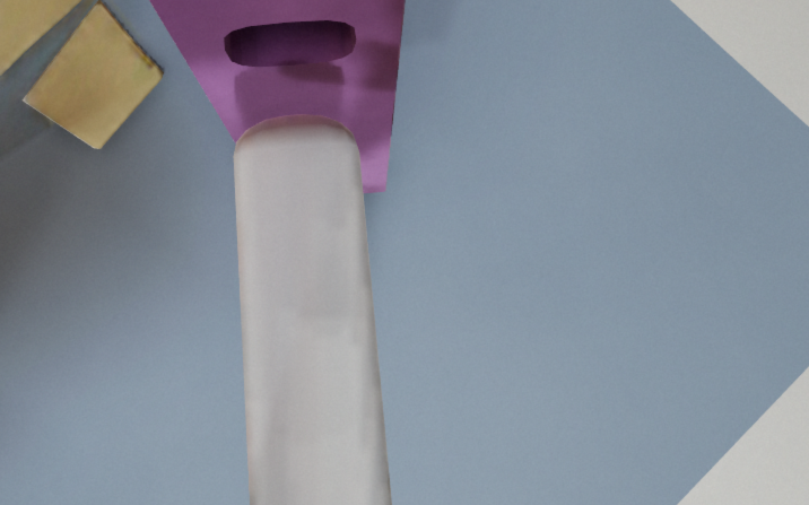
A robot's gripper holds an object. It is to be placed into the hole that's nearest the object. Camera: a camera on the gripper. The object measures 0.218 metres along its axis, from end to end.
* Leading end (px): (293, 117)
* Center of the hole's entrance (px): (290, 45)
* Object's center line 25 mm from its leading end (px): (304, 273)
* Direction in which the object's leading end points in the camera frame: [-0.06, -0.97, 0.23]
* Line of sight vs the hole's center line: 63 degrees
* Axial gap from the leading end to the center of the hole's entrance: 11 mm
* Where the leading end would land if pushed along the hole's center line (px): (290, 56)
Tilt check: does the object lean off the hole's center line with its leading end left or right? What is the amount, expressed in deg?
0 degrees
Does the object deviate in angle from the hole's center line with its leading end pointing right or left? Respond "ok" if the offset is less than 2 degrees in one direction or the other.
ok
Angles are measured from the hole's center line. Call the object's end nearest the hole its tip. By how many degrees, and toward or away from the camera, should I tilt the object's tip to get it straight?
3 degrees, away from the camera.
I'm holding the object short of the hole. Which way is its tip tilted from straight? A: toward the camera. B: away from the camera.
A
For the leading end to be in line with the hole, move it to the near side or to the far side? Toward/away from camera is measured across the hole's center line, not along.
Near side
